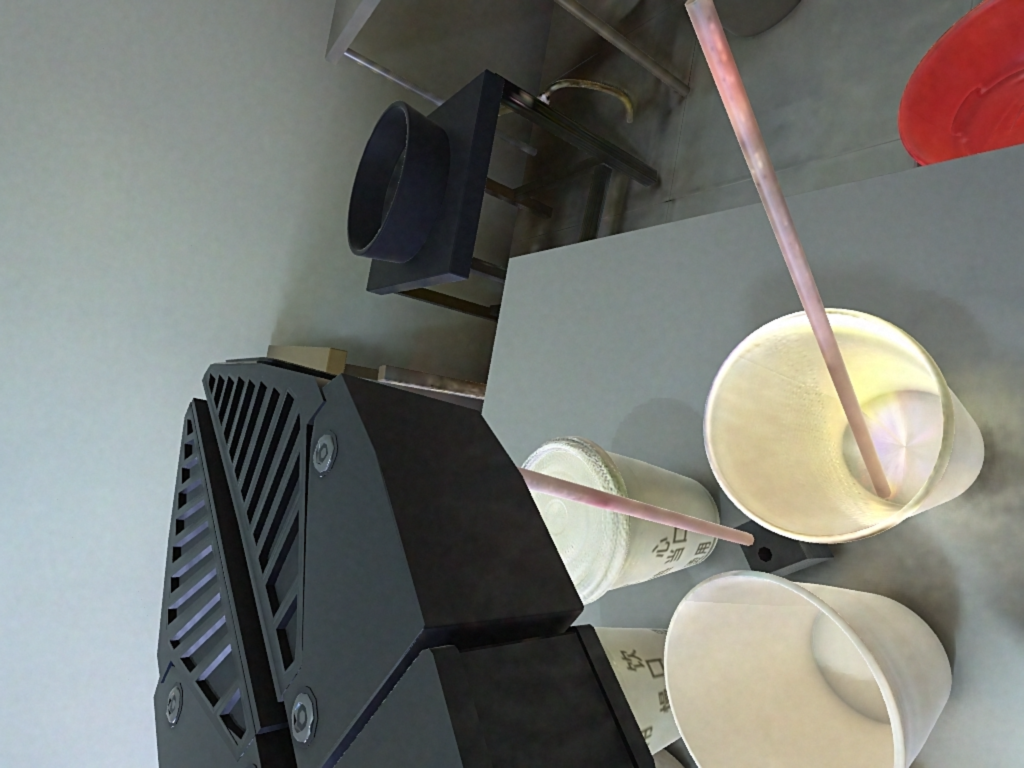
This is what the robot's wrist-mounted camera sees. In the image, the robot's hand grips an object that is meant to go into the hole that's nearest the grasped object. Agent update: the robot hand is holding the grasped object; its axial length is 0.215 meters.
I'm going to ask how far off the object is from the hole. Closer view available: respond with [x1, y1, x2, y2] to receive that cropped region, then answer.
[720, 480, 820, 580]
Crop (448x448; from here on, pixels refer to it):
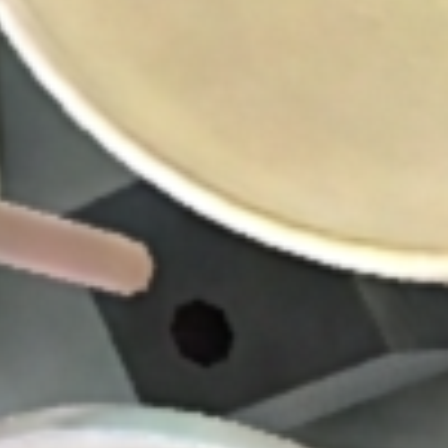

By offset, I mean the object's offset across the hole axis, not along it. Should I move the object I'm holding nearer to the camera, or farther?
I should move it farther.

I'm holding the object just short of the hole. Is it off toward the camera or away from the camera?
It's off toward the camera.

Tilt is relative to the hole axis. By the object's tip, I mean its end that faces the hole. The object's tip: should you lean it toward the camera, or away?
toward

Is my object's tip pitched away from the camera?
Yes.

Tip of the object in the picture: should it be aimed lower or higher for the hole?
higher
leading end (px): (127, 266)
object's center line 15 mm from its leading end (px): (56, 247)
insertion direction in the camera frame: [0.80, 0.16, 0.57]
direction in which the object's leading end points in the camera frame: [0.74, 0.31, 0.61]
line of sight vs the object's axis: 25.4 degrees
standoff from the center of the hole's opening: 20.7 mm
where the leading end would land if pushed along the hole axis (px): (233, 265)
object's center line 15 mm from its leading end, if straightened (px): (43, 267)
